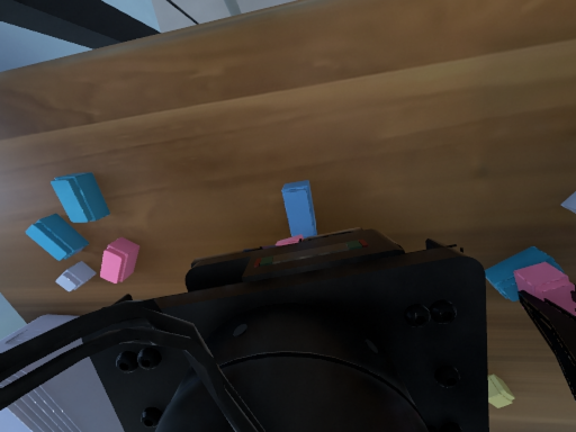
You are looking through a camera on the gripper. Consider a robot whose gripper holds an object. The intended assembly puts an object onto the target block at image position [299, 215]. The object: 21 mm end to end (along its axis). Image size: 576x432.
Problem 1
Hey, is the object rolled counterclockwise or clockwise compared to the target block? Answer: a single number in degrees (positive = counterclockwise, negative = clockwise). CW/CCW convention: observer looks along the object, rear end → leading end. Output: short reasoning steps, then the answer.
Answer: Across its leading end, its midline runs from x=280, y=254 to x=306, y=246
Matched to the target block, that would run from x=280, y=252 to x=306, y=248
So it's rolled about 8° counterclockwise
Answer: 8

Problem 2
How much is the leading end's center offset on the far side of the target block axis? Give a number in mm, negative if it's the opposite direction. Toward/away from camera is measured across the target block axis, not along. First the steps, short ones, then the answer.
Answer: Leading end at x=293, y=250, target block at x=299, y=215
Gap along the axis ≈ 9.5 mm
Pushed straight on, it lands at x=294, y=243
Its miss has a component of 28.7 px away from the camera
Scale that way ≈ 1.15 px/mm
Offset = 28.7 / 1.15 = 25.0 mm
Answer: 25.0

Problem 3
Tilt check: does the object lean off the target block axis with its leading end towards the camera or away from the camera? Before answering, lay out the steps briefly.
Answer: Leading end at x=293, y=250
10 mm back along its center line: x=292, y=253
If it were straight, that would be at x=292, y=258
The difference has a component of 4.3 px towards the camera
At about 1.17 px/mm, that's 4.3 / 1.17 = 3.7 mm
Its rear end leans asin(3.7 / 10) = 22° that way, so its leading end points away from the camera
Answer: Away

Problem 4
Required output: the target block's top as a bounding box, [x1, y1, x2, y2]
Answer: [282, 189, 314, 238]

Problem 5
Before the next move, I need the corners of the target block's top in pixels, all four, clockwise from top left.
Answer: x=282, y=193, x=306, y=189, x=314, y=235, x=292, y=238

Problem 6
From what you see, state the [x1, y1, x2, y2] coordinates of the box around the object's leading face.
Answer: [276, 233, 310, 266]

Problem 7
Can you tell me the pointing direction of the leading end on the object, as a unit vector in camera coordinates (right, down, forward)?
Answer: [0.06, -0.05, 1.00]

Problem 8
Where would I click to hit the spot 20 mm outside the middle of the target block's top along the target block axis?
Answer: x=296, y=227
